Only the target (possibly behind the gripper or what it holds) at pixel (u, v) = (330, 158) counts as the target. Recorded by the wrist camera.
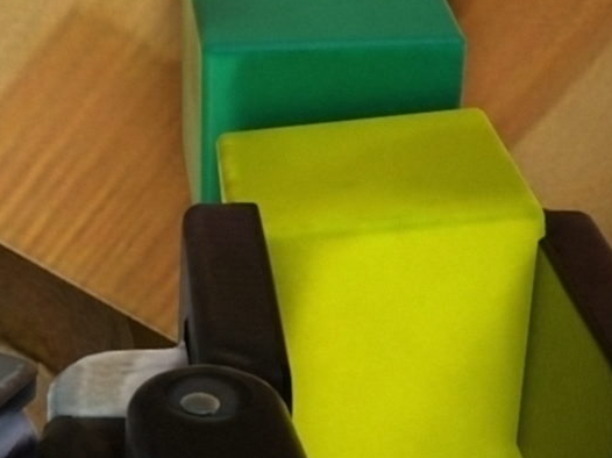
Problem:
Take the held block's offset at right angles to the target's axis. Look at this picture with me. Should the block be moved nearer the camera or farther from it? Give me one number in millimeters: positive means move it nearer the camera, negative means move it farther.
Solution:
+7.5 mm

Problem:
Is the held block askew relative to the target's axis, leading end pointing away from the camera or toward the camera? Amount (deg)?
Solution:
Away, 10 degrees

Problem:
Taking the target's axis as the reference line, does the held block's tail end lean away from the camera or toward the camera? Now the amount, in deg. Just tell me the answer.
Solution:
Toward, 10 degrees

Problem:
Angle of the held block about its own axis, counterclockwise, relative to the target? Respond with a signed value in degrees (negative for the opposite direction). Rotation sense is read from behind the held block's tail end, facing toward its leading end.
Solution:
5

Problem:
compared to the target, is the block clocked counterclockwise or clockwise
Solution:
counterclockwise

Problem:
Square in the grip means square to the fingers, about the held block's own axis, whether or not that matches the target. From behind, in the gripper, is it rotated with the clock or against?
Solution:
against
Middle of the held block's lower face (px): (357, 239)
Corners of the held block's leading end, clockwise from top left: (215, 131), (482, 103), (493, 343), (238, 368)
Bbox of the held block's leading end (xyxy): [215, 103, 493, 368]
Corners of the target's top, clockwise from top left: (203, 49), (468, 39), (449, 259), (202, 269)
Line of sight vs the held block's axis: 25 degrees
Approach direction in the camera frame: [-0.04, -0.47, 0.88]
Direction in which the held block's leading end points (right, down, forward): [0.01, -0.31, 0.95]
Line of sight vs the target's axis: 32 degrees
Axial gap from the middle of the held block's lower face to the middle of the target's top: 6.1 mm
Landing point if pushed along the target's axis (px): (348, 210)
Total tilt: 10 degrees
